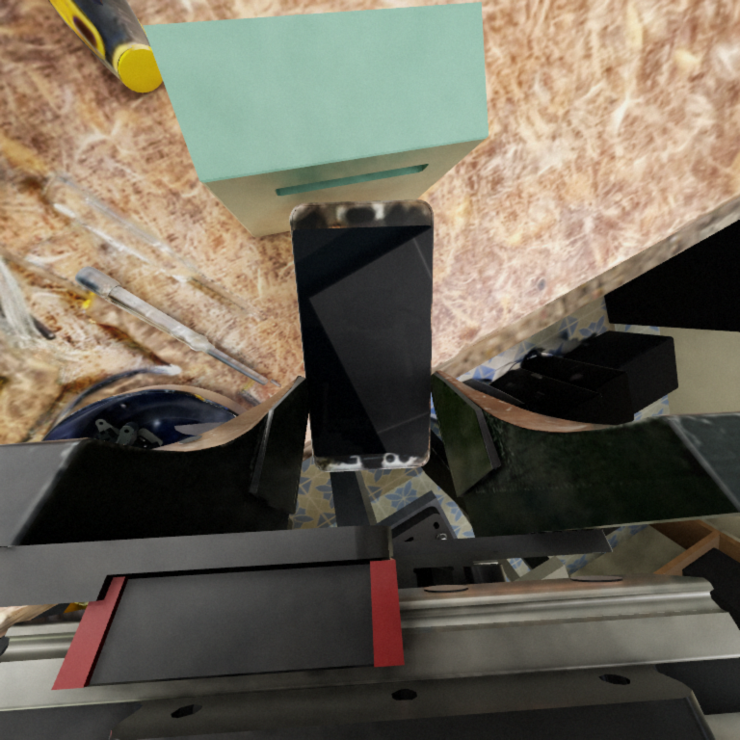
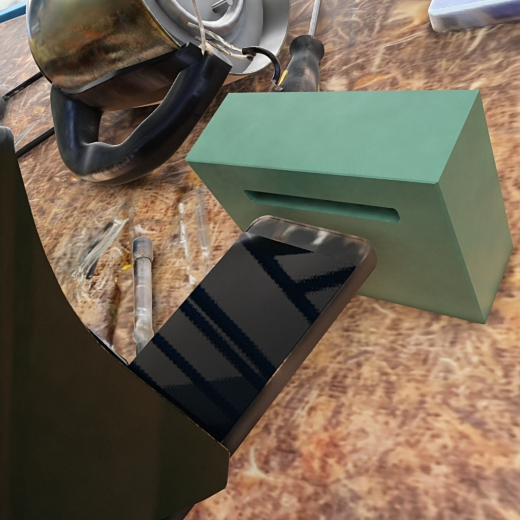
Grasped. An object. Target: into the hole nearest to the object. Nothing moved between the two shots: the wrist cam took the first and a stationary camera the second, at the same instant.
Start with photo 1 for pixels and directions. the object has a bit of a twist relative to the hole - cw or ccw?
ccw
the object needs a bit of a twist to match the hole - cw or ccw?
cw
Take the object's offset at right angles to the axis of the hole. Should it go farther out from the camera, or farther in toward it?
Farther in toward the camera, 5 mm.
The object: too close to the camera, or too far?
Too far
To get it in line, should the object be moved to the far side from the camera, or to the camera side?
To the camera side, 5 mm.
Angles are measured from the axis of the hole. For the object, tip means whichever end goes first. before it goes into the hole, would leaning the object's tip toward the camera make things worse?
no
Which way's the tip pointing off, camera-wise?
Away from the camera.
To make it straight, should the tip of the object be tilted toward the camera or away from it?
The tip should be tilted 6° toward the camera.
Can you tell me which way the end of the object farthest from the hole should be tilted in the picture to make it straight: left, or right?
Right
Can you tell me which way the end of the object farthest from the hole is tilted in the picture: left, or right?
Left
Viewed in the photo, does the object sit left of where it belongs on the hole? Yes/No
No
